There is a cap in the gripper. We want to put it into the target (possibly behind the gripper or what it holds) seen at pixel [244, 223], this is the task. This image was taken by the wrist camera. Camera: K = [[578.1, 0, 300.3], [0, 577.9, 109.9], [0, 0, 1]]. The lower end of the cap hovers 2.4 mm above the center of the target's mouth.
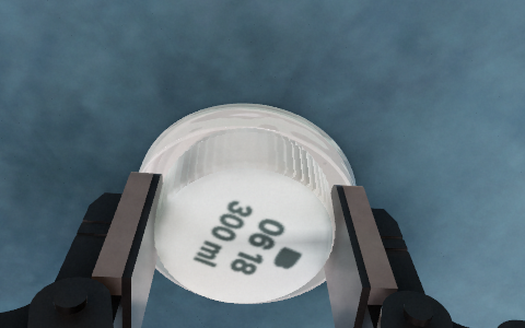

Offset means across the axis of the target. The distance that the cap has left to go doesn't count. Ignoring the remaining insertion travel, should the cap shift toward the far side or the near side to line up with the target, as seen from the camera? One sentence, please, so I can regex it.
It should shift toward the far side.

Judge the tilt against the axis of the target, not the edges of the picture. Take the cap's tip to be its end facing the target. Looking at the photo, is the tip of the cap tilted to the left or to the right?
To the left.

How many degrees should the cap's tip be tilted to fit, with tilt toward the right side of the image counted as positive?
4°

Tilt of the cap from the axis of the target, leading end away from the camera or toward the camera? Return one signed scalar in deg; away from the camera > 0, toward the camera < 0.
1

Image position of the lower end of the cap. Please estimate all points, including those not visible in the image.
(246, 194)

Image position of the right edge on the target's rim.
(354, 236)

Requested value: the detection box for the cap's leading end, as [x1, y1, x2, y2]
[166, 126, 324, 253]

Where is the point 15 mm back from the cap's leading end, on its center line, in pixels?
(245, 235)

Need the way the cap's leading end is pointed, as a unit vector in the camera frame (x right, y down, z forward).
[-0.07, -0.49, 0.87]

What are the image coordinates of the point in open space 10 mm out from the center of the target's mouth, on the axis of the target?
(241, 250)

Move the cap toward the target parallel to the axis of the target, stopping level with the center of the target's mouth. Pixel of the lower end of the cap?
(247, 188)

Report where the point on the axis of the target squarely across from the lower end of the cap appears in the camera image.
(243, 229)
